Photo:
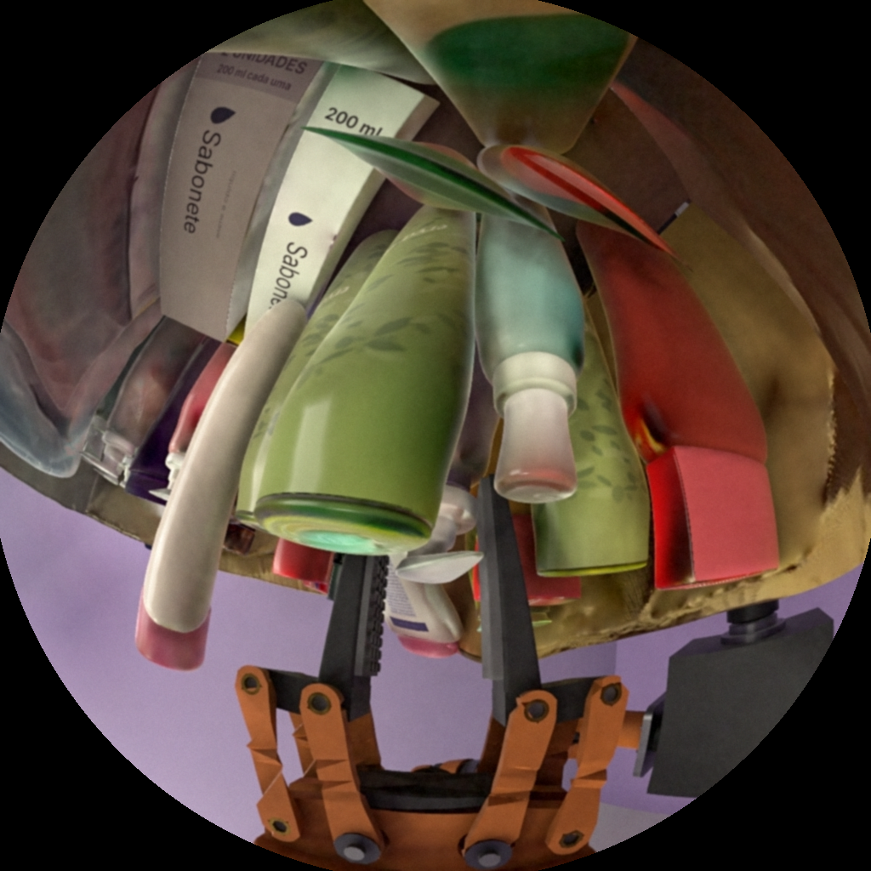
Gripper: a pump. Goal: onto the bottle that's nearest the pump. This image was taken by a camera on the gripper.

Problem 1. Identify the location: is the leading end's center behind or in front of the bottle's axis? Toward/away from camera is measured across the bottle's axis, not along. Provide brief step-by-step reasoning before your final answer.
Leading end at (436, 503), bottle at (437, 492)
Gap along the axis ≈ 6.6 mm
Pushed straight on, it lands at (438, 486)
Its miss has a component of 5.6 px toward the viewer
Scale that way ≈ 0.94 px/mm
Offset = 5.6 / 0.94 = 6.0 mm
=> In front
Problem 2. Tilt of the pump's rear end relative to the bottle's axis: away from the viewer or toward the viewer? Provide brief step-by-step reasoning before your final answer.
If it were straight, the pump would be seen about 71° from end-on
It's seen about 63° from end-on
Its rear end leans 71 - 63 = 8° toward the viewer, so its leading end points away from the viewer
=> Toward
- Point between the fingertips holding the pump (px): (434, 495)
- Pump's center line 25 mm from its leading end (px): (429, 568)
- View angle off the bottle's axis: 69°
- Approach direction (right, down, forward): [0.10, -0.85, 0.52]
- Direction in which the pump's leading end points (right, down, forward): [0.09, -0.77, 0.64]
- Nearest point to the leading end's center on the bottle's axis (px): (435, 507)
